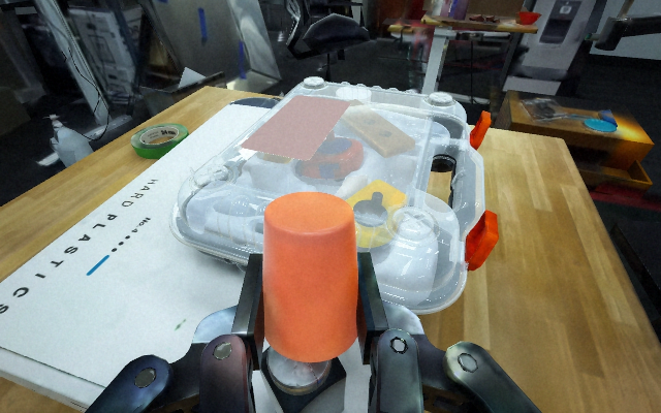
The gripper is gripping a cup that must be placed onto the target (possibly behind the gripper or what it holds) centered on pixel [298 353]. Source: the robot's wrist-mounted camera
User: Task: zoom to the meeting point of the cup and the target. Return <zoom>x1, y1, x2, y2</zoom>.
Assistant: <zoom>150, 123, 440, 413</zoom>
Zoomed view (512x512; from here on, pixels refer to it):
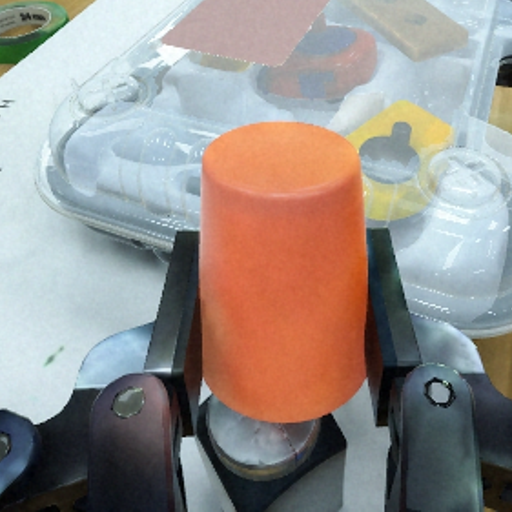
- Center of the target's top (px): [262, 407]
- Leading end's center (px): [285, 346]
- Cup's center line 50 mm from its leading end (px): [281, 161]
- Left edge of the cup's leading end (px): [196, 356]
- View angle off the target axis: 23°
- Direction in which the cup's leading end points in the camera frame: [-0.01, 0.88, 0.47]
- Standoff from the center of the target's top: 29 mm
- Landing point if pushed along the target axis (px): [289, 398]
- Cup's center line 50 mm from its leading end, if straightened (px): [275, 202]
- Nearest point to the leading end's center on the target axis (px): [255, 355]

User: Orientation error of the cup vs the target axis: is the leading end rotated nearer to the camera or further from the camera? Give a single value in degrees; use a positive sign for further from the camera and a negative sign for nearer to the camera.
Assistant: -14

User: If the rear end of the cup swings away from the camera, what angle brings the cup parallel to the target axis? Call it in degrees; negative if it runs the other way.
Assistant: -14

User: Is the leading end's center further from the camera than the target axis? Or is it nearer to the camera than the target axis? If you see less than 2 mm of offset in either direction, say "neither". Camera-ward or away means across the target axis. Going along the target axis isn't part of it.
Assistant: neither

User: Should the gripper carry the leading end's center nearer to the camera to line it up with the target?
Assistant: Yes

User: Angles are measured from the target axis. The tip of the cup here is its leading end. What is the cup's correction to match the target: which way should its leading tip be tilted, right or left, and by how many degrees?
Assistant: Right, 3 degrees
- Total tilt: 14°
